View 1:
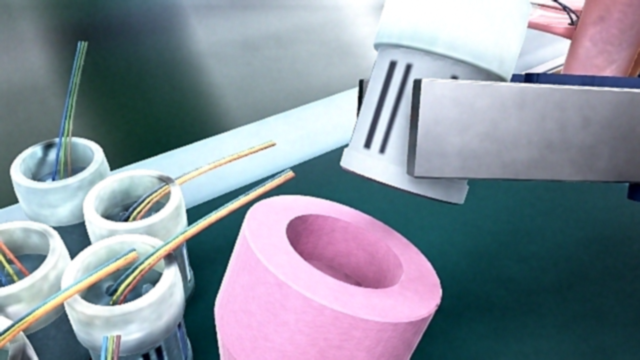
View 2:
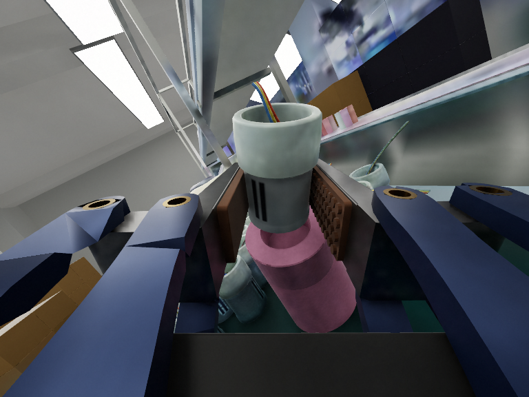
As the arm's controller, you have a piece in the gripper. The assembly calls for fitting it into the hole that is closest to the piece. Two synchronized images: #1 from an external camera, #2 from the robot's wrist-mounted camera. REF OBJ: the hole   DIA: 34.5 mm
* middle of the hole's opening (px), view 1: [345, 248]
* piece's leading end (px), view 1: [400, 184]
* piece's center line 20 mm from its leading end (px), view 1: [423, 112]
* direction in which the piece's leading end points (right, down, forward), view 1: [-0.29, 0.95, 0.11]
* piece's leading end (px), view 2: [278, 211]
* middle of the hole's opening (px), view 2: [284, 226]
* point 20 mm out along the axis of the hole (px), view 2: [275, 205]
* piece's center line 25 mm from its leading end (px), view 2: [277, 172]
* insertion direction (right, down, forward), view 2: [0.32, 0.74, 0.58]
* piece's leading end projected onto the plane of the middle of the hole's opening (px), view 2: [287, 235]
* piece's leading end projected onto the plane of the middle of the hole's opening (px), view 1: [369, 251]
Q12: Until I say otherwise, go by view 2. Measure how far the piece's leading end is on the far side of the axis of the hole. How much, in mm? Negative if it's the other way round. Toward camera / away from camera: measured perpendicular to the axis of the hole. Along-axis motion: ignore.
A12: -7.8
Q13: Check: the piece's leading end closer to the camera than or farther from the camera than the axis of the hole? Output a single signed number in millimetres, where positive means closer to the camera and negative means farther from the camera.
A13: 7.8
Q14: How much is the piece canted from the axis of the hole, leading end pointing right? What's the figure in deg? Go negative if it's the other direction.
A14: -15
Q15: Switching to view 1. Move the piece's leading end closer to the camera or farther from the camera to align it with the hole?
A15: closer
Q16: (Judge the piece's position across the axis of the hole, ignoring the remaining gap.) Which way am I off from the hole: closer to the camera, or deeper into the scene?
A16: Deeper into the scene.
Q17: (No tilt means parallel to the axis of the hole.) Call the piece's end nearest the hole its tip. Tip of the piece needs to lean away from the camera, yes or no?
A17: Yes
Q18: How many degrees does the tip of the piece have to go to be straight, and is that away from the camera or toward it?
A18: 14°, away from the camera
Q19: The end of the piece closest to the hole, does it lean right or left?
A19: It leans right.
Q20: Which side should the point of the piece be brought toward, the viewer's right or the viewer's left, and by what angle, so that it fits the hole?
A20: The viewer's left, 7°
